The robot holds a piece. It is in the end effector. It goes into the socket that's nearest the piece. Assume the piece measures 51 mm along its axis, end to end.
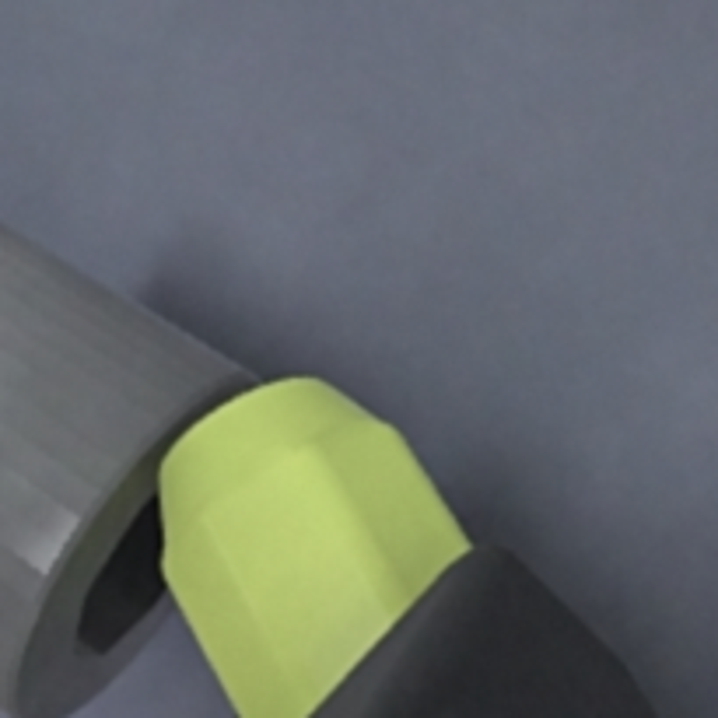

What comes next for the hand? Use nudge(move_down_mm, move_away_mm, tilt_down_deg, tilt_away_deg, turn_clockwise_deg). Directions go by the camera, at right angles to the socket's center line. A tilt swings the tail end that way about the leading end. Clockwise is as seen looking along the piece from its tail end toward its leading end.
nudge(11.7, 10.9, -26, 7, 0)
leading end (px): (244, 434)
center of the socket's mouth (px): (150, 559)
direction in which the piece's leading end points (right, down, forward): [-0.48, -0.80, 0.36]
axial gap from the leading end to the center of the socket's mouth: 4 mm
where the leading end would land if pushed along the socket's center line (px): (200, 407)
